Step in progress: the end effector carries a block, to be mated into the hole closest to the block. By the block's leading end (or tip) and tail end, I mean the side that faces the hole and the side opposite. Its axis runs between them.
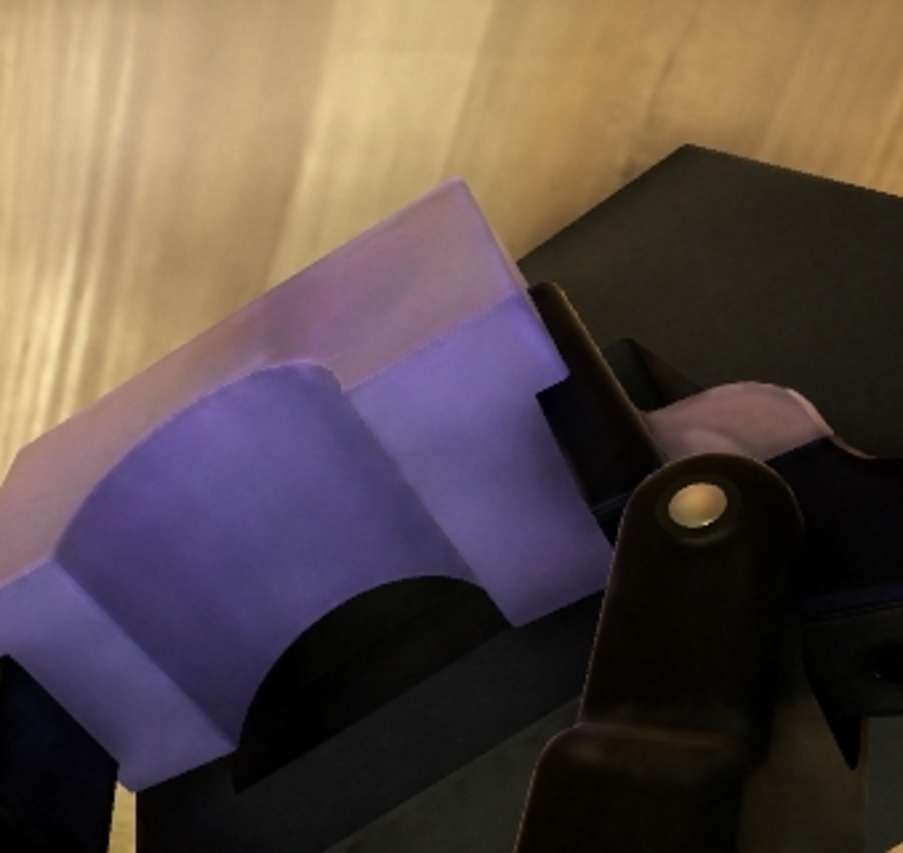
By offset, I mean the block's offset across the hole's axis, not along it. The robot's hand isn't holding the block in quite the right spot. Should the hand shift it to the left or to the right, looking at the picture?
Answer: It should shift it to the right.

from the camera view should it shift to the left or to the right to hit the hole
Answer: to the right

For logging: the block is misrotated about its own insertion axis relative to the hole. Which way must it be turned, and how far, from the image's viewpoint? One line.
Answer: counterclockwise 11.0 degrees

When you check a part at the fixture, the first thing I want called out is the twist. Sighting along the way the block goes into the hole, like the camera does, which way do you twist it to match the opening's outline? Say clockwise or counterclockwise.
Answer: counterclockwise

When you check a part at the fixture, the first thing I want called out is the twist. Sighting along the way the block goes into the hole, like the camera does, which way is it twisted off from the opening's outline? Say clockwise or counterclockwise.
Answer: clockwise
